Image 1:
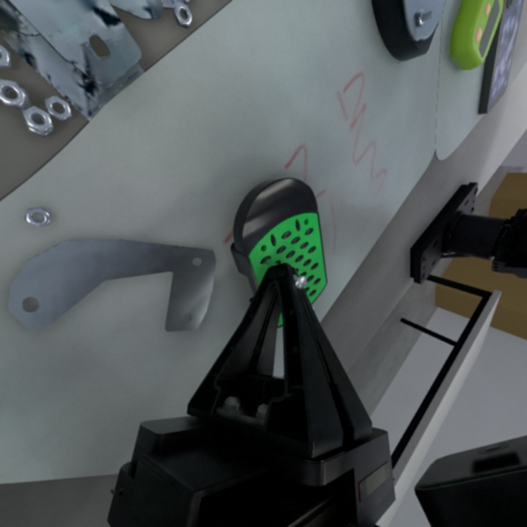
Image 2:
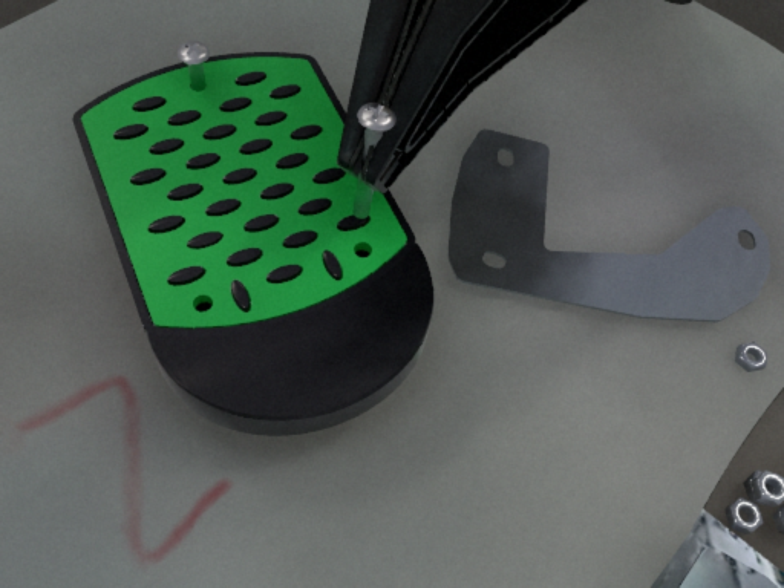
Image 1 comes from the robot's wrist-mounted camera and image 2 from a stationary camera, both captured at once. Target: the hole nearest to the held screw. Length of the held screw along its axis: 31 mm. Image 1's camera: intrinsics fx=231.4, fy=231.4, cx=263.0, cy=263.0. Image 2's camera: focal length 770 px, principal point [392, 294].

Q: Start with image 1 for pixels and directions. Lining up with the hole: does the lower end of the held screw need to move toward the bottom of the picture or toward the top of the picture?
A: Up
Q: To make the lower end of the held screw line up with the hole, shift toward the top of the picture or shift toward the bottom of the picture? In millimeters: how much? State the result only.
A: 6.5 mm up
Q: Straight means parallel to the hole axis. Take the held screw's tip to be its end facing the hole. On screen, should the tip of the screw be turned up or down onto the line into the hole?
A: down
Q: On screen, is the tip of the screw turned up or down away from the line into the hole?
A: up
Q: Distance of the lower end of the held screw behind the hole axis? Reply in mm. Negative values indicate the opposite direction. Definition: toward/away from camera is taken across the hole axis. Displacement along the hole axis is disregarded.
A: +3.7
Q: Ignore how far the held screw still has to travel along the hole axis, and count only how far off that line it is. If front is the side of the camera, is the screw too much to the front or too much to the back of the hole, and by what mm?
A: Too much to the back, 3.7 mm.
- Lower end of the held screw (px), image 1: [268, 261]
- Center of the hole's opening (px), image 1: [263, 248]
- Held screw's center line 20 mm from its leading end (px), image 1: [289, 275]
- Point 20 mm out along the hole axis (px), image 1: [285, 257]
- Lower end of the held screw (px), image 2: [360, 212]
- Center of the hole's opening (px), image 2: [362, 249]
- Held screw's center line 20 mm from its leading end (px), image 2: [371, 150]
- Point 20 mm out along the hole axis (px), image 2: [368, 197]
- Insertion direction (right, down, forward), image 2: [-0.09, 0.51, 0.86]
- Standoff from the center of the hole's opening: 4.5 mm
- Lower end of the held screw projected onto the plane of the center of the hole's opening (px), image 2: [359, 223]
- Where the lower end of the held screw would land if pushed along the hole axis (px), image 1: [263, 259]
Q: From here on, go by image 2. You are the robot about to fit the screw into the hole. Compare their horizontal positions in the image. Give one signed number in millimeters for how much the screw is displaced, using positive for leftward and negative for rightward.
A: +1.4 mm
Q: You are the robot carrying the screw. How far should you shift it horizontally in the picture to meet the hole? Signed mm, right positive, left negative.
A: +1.4 mm
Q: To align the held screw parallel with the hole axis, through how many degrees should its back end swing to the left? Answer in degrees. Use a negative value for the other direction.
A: +3
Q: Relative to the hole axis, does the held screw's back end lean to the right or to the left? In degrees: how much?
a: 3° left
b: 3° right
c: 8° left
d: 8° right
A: b
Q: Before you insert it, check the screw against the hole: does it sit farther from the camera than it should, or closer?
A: Farther
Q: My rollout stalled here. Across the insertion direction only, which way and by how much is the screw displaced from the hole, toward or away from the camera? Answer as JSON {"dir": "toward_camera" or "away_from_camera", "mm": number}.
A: {"dir": "away_from_camera", "mm": 7.4}
